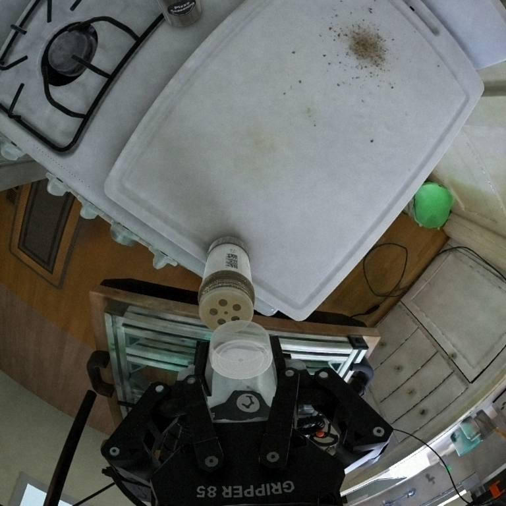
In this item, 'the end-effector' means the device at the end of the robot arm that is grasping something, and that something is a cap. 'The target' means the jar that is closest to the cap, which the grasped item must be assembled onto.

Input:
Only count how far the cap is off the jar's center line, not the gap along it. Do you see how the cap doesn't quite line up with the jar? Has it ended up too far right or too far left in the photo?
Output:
It's ended up too far right.
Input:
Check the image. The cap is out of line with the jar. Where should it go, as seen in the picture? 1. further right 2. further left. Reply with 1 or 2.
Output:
2
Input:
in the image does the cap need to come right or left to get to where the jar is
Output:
left
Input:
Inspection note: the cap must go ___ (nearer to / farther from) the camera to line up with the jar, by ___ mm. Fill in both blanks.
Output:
Nearer to, 22 mm
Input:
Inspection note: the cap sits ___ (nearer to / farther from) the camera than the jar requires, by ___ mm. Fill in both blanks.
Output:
Farther from, 22 mm
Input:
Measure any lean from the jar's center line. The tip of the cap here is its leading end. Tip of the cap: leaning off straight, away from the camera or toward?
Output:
Toward
